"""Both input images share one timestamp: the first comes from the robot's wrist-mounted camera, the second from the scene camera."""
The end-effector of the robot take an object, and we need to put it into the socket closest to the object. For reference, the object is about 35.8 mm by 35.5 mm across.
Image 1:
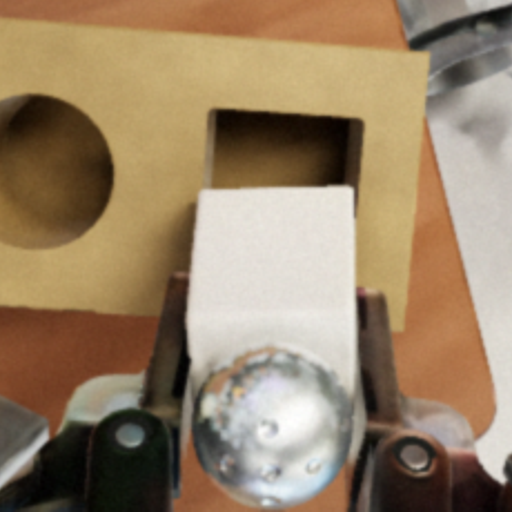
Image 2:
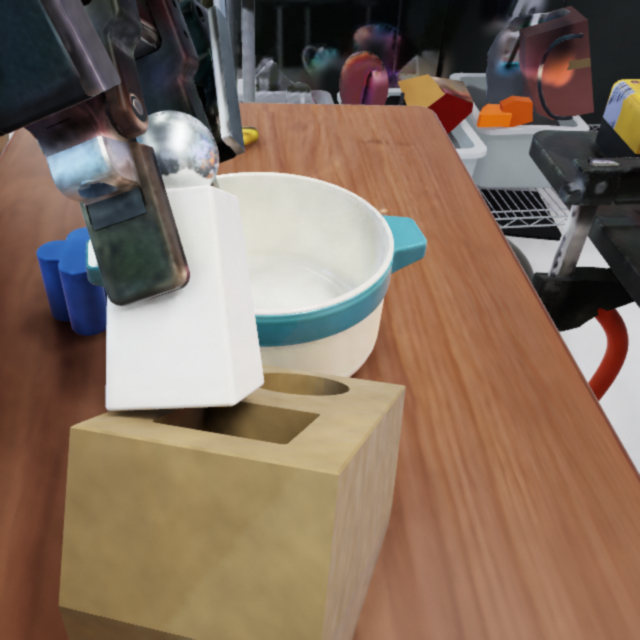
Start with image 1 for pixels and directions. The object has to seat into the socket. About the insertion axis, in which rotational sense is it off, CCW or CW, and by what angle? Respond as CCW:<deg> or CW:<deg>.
CCW:6
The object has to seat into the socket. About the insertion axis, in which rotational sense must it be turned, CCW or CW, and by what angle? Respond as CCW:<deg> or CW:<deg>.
CW:6
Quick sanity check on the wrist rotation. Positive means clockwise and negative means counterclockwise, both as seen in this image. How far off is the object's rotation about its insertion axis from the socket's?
-6°
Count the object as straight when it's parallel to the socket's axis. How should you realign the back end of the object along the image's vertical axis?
Tilt it up
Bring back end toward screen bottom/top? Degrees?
Toward screen top, 10°
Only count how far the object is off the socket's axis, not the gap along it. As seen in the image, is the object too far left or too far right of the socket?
Too far left
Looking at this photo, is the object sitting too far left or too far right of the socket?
It's sitting too far left.
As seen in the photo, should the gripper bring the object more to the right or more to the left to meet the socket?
It should bring it more to the right.
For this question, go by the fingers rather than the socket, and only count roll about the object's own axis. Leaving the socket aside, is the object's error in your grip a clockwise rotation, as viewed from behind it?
No
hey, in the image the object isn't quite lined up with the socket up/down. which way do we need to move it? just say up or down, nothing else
up
